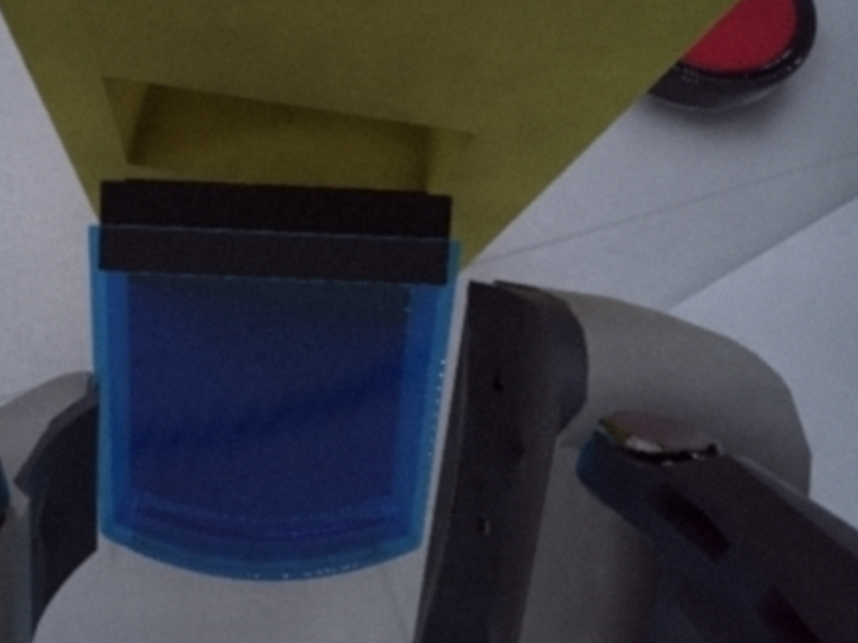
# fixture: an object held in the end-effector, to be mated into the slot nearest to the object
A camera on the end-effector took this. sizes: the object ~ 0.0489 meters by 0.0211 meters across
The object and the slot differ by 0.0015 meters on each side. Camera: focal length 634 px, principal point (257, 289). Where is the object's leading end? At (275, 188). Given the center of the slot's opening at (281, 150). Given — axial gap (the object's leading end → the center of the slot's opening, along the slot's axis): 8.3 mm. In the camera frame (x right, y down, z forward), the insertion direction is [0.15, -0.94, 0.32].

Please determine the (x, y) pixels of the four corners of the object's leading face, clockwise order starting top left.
(99, 175), (454, 190), (419, 199), (126, 186)

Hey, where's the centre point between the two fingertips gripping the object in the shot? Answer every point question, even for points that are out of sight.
(262, 427)

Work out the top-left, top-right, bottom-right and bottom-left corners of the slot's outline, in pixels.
(100, 75), (477, 133), (425, 210), (127, 164)

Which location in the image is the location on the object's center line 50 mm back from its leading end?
(260, 522)

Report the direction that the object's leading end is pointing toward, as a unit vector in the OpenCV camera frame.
[0.04, -1.00, -0.08]

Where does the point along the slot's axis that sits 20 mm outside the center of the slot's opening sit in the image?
(262, 271)

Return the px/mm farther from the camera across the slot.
3.4

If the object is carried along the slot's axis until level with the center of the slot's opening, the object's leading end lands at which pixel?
(282, 139)

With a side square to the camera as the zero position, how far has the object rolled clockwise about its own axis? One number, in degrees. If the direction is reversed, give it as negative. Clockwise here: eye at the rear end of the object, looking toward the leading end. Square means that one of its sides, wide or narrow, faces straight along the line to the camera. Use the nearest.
2

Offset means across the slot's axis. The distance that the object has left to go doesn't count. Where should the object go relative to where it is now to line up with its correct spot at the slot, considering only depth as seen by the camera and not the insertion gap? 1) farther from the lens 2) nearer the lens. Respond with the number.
1

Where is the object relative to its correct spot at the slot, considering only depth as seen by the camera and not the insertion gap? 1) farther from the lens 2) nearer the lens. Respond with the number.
2

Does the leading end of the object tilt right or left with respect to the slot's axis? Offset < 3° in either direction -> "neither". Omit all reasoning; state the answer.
Left

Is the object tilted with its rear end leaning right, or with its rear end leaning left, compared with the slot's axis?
Right

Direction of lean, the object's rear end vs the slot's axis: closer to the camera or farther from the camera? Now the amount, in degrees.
Farther, 23°

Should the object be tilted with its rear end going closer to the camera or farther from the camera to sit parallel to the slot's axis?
Closer

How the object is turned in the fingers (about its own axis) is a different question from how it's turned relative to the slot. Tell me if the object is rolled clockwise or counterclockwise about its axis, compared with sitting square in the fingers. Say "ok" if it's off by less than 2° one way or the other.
ok

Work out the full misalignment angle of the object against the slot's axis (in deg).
24°
